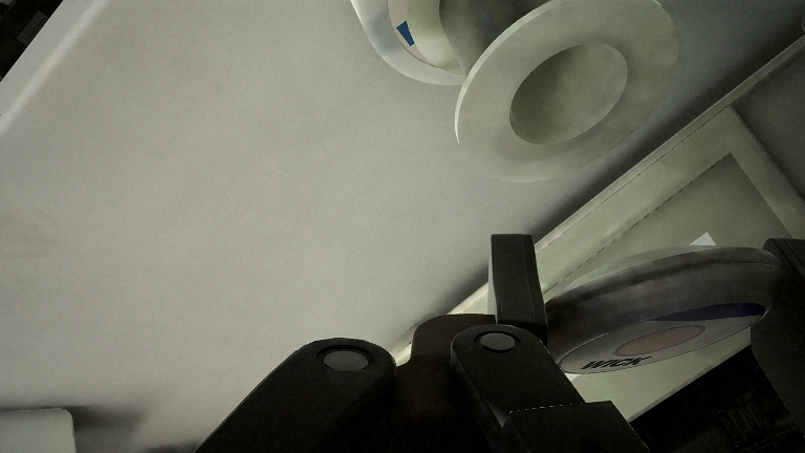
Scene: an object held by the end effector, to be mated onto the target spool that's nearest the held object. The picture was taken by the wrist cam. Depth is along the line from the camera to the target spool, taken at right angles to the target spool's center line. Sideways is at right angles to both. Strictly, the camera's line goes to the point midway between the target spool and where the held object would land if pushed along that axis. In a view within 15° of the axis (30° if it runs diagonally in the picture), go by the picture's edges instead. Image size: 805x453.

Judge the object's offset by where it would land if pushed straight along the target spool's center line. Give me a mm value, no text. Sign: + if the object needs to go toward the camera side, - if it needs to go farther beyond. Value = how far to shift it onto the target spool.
11.4
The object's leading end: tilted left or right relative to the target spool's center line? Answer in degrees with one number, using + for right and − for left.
11
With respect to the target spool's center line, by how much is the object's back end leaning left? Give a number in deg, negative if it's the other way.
11
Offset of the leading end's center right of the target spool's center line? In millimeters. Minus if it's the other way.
-5.2
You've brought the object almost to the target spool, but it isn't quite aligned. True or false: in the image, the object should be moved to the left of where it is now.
False
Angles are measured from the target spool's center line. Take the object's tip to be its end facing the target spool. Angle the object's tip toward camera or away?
away
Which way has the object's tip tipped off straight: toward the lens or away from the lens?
Toward the lens, by 11°.
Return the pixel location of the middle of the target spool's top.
(570, 97)
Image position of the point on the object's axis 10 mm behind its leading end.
(656, 333)
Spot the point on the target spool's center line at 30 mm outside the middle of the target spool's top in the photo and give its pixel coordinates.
(646, 225)
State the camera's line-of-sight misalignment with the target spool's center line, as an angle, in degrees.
52
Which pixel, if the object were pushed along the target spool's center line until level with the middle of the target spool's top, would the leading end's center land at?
(563, 144)
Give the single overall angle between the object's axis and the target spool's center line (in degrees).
16
